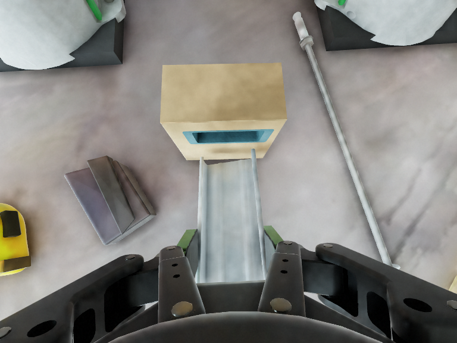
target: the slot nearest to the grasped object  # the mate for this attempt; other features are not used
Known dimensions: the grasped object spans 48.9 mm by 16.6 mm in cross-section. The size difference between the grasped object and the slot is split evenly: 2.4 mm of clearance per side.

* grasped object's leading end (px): (228, 157)
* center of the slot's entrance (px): (228, 137)
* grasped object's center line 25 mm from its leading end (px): (229, 183)
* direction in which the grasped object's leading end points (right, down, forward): [-0.03, -0.89, 0.45]
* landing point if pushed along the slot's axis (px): (228, 147)
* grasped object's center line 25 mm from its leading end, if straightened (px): (229, 185)
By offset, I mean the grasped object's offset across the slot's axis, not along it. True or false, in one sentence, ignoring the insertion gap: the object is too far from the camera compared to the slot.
True, it is too far from the camera.
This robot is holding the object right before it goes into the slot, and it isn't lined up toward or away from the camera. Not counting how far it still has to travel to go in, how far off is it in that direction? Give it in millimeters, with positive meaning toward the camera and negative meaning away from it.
-24.1 mm
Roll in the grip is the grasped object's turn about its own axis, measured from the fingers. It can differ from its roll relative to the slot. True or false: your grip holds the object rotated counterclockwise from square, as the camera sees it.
True
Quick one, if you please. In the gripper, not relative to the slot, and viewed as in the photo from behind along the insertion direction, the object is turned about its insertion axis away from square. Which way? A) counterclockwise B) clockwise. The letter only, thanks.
A
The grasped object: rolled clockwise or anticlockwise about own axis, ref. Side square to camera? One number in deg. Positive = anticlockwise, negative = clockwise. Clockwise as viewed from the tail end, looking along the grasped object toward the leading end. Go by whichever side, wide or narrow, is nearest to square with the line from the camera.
+13
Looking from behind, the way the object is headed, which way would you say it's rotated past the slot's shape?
Counterclockwise.
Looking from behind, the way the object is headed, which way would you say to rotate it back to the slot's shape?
Clockwise.
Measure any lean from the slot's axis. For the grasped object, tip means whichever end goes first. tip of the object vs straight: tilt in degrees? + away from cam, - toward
+14°
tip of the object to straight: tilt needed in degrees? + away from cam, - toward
-14°
